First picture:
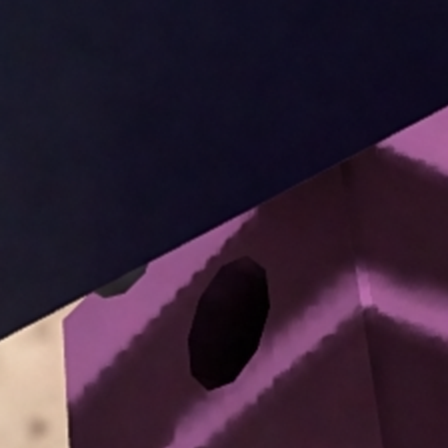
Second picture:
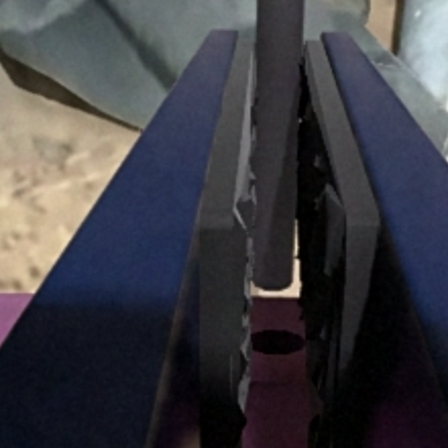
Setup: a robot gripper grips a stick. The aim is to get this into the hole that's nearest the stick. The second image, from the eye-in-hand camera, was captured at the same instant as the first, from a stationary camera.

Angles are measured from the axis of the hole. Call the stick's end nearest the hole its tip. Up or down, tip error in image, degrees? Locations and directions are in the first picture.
Down 9°
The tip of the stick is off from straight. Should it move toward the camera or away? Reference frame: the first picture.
toward
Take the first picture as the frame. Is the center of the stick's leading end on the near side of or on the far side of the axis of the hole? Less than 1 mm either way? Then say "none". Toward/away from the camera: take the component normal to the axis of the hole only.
Near side
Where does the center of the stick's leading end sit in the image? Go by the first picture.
(122, 255)
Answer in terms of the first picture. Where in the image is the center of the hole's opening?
(227, 323)
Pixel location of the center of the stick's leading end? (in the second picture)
(272, 280)
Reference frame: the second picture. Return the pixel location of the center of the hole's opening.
(275, 341)
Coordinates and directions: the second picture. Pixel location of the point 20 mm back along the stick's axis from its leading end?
(276, 146)
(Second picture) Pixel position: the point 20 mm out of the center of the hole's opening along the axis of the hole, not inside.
(276, 208)
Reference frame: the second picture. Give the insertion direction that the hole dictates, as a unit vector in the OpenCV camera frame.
[-0.01, 1.00, 0.09]
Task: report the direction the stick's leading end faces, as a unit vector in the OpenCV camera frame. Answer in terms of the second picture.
[-0.01, 0.95, 0.31]
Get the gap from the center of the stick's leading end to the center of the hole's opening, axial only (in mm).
10.5
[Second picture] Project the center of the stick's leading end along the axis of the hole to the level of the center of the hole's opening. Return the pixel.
(271, 353)
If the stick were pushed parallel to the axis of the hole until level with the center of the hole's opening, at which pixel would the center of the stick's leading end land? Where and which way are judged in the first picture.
(264, 298)
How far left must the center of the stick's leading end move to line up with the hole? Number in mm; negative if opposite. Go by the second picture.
-0.5
